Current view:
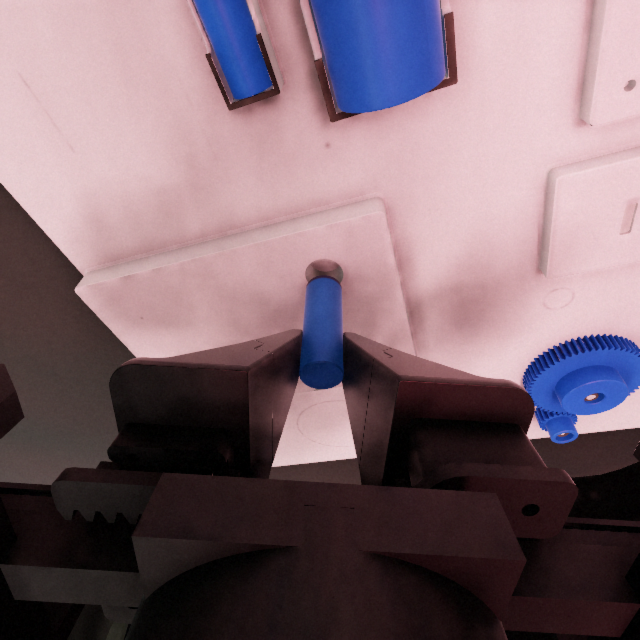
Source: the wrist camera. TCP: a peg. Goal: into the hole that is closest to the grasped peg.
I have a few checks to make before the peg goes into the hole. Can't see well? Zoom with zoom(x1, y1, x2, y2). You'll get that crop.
zoom(270, 220, 430, 380)
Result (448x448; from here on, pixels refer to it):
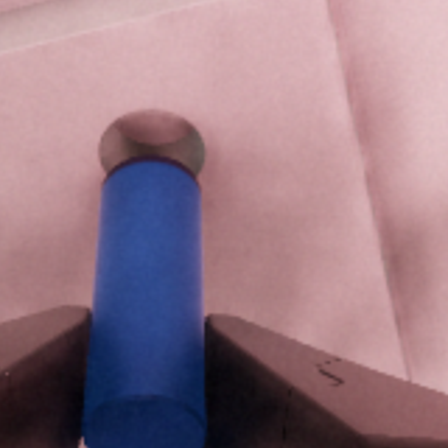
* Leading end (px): (150, 193)
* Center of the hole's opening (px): (151, 154)
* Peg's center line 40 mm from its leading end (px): (146, 383)
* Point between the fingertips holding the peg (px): (157, 335)
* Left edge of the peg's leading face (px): (100, 191)
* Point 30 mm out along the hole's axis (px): (144, 286)
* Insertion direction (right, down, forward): [0.04, -0.69, 0.72]
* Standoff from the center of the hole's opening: 3.9 mm
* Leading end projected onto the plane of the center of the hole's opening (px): (151, 178)
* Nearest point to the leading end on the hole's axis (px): (151, 169)

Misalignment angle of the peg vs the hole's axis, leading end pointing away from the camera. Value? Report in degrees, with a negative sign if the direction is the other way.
0

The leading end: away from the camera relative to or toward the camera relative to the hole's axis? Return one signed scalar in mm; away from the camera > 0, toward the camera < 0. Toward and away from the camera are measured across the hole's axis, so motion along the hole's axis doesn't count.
4.8
